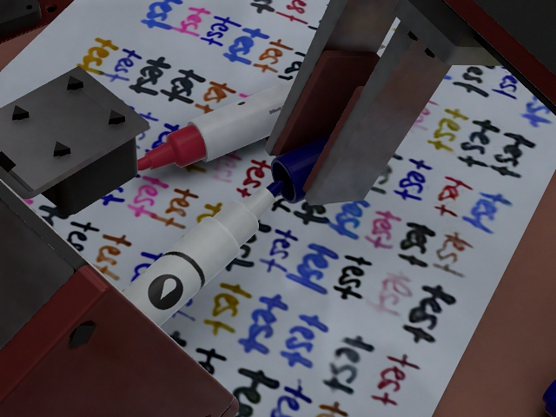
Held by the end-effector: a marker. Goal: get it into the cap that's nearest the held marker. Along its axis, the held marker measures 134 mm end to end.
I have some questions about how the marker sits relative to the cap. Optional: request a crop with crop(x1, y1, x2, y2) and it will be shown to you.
crop(190, 120, 330, 260)
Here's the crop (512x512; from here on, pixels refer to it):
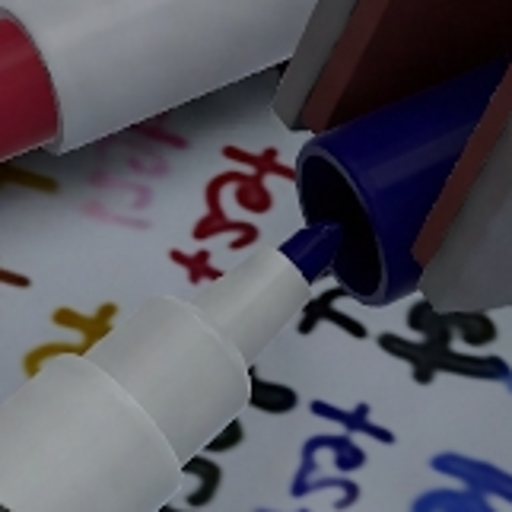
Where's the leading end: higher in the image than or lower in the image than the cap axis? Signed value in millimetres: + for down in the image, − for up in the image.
-0.1
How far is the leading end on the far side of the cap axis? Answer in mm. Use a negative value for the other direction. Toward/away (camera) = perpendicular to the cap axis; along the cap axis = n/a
-1.2
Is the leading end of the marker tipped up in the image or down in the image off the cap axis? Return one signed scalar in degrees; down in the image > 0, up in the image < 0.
-17
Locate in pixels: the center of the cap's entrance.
(340, 225)
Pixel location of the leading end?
(341, 224)
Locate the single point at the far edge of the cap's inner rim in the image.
(315, 237)
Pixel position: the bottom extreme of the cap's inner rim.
(371, 295)
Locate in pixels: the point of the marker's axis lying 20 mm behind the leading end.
(179, 369)
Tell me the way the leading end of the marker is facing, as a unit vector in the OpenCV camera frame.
[0.71, -0.64, 0.31]
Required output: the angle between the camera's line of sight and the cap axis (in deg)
69
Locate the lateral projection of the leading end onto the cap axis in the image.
(337, 227)
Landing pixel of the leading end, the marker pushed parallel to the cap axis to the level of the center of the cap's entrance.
(344, 223)
